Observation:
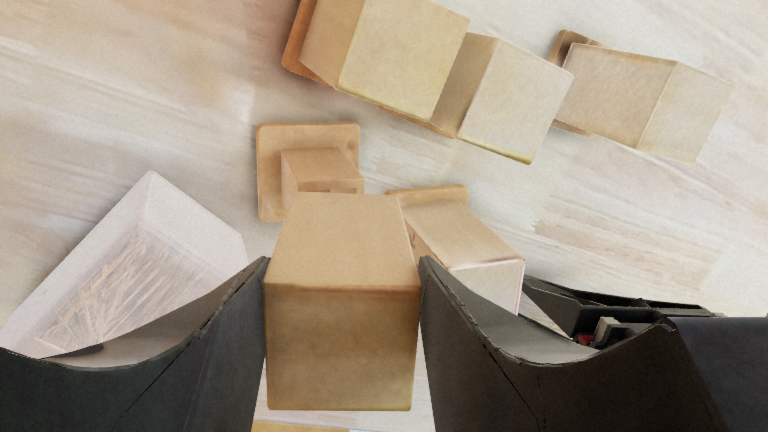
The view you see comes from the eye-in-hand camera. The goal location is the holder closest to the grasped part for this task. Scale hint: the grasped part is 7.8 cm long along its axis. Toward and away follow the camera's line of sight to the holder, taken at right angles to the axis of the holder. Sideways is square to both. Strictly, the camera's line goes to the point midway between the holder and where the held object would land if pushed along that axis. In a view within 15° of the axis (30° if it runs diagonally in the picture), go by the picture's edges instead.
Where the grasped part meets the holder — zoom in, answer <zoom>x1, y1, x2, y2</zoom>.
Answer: <zoom>260, 60, 570, 370</zoom>
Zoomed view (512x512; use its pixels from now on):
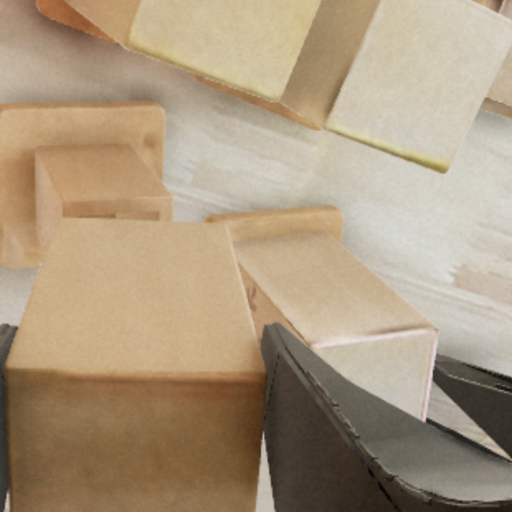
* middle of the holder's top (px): (118,250)
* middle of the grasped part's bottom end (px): (140,298)
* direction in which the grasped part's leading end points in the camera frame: [-0.06, -0.35, 0.93]
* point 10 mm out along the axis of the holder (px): (127,264)
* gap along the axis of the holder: 25.1 mm
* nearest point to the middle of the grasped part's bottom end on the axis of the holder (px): (141,289)
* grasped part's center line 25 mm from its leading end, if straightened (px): (168,347)
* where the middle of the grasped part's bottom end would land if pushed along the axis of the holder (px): (118,259)
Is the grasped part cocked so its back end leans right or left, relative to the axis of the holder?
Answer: left
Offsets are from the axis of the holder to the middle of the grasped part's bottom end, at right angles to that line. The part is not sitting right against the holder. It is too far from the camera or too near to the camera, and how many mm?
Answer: Too far from the camera, by 2.4 mm.
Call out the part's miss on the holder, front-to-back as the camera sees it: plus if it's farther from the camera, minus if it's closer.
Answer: +2.4 mm
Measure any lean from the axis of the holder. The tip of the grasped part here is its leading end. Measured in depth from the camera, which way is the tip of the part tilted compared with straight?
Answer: Away from the camera
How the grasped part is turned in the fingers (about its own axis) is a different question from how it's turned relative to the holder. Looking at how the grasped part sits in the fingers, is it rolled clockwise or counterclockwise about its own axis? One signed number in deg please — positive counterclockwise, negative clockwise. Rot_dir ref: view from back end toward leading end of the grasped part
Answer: -1.8
